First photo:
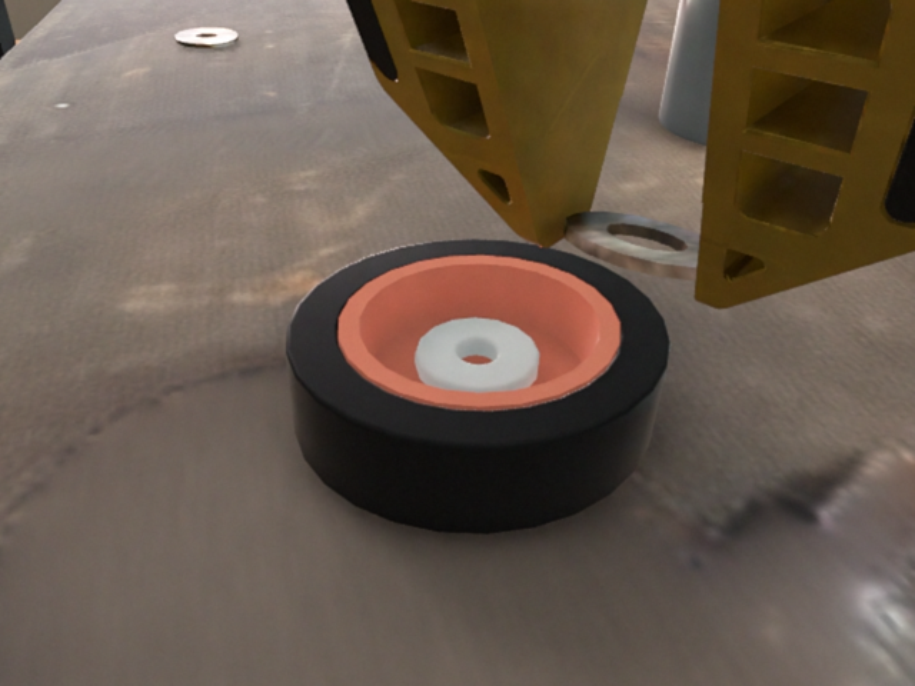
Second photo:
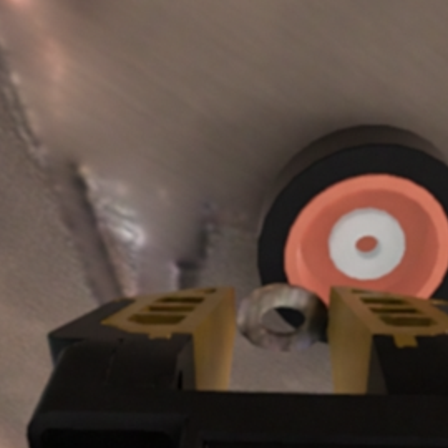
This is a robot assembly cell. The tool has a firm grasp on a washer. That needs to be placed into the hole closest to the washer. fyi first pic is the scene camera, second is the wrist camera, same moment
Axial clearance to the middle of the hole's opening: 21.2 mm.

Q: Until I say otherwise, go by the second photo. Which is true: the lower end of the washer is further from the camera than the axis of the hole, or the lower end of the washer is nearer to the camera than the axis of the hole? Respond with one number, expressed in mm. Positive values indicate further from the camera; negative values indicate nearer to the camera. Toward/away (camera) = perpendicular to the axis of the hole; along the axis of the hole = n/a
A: 4.5
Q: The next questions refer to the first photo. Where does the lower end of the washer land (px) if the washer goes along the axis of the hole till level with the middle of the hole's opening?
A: (622, 355)
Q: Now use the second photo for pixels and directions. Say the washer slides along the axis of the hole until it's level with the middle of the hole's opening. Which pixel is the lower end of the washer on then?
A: (283, 278)
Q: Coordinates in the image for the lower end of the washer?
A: (283, 316)
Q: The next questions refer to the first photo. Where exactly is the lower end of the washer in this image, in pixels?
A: (642, 248)
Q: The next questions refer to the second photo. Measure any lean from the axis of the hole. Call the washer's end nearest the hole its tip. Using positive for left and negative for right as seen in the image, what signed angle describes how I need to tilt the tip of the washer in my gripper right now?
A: 2°
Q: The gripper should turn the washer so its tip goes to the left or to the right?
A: So the tip goes to the left.
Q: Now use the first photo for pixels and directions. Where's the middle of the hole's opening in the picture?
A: (479, 319)
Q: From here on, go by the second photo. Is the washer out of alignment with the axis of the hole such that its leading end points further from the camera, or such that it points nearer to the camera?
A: nearer
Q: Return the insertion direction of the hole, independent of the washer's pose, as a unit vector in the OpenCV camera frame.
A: [0.03, -0.47, 0.88]
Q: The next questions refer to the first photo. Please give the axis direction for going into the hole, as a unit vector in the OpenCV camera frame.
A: [-0.04, 0.82, 0.57]
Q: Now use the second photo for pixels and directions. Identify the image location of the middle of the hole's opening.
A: (368, 256)
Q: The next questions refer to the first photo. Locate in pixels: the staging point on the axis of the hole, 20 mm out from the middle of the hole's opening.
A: (485, 222)
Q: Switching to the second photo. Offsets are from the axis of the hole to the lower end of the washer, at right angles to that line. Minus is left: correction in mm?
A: 26.6 mm
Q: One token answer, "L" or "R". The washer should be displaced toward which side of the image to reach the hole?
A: R
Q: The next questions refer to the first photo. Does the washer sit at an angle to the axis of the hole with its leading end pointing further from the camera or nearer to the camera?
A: nearer
